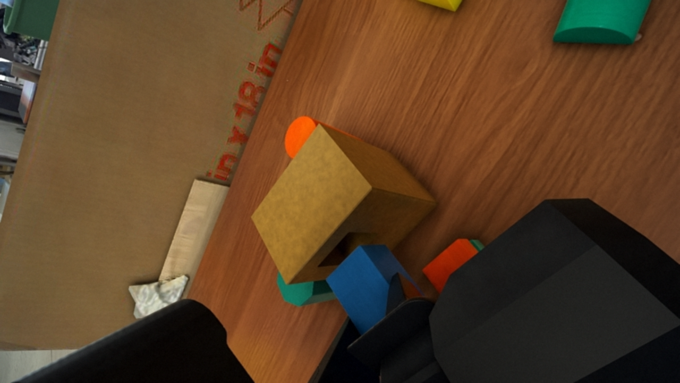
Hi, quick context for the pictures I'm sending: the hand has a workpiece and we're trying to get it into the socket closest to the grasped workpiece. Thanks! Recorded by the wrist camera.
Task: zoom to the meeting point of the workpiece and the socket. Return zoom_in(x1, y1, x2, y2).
zoom_in(310, 210, 430, 330)
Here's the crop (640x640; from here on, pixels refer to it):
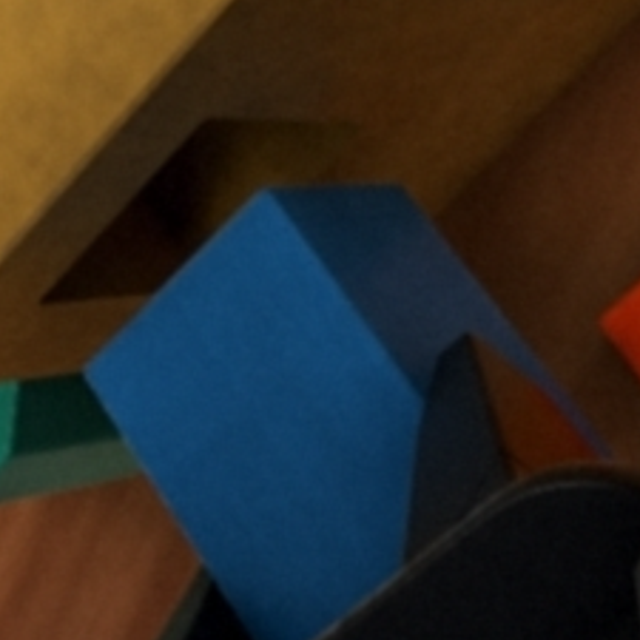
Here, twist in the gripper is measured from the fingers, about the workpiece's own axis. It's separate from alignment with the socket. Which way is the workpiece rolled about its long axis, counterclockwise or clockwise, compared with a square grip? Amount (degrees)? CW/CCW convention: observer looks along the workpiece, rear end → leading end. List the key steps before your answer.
Across its leading end, its midline runs from [159, 355] to [335, 181]
Square in the fingers, that would run from [161, 354] to [334, 181]
So it's rolled about 1° clockwise
Answer: 1 degree clockwise
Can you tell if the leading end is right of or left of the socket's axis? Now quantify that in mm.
0.2 mm left
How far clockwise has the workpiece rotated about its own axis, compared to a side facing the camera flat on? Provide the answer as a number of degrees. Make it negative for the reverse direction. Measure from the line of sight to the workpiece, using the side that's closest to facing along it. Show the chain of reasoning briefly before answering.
Across its leading end, its midline runs from [159, 355] to [335, 181]
Square to the camera, that would run from [134, 351] to [354, 190]
So it's rolled about 27° counterclockwise
Answer: -27
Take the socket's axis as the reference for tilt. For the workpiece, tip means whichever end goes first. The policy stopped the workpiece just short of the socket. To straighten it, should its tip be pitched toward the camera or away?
Its tip should be pitched away from the camera.
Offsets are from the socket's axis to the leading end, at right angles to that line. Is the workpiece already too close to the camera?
Yes
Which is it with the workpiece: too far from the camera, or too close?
Too close to the camera, 2.2 mm.
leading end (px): [245, 270]
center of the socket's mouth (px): [207, 210]
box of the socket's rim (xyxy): [35, 117, 367, 304]
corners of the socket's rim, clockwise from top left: [205, 117], [367, 123], [209, 289], [35, 304]
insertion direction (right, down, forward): [-0.52, -0.69, 0.51]
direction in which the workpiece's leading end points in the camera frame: [-0.54, -0.70, 0.46]
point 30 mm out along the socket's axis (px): [370, 450]
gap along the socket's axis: 8.6 mm
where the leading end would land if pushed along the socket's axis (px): [201, 205]
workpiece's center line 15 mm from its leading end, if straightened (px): [327, 391]
